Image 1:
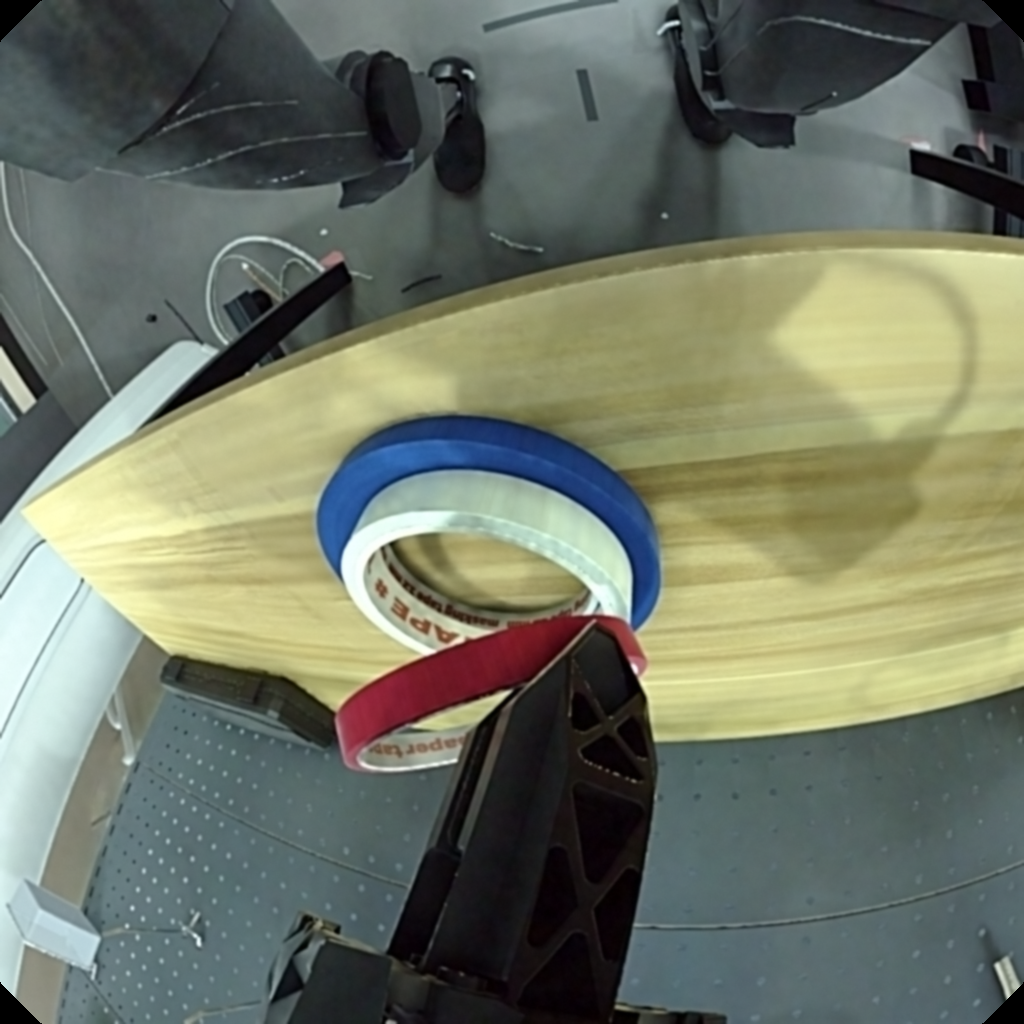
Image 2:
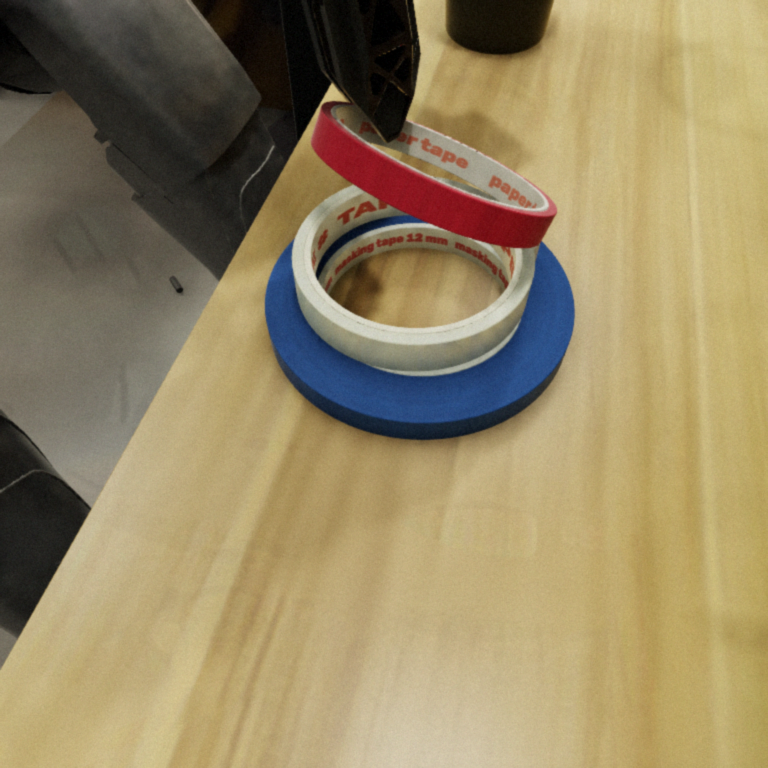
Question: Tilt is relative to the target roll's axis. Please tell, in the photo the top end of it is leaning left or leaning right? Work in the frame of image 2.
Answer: right
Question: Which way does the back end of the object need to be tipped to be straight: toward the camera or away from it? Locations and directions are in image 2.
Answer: The back end needs to be tipped toward the camera.
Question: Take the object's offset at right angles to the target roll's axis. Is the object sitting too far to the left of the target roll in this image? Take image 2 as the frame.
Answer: No
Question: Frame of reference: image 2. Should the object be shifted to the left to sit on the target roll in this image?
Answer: Yes
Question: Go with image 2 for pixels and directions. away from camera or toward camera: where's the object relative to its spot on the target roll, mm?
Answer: away from camera, 5.8 mm
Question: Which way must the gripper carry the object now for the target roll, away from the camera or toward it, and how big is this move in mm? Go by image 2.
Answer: Toward the camera, 5.8 mm.
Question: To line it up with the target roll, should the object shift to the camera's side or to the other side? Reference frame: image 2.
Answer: the camera's side
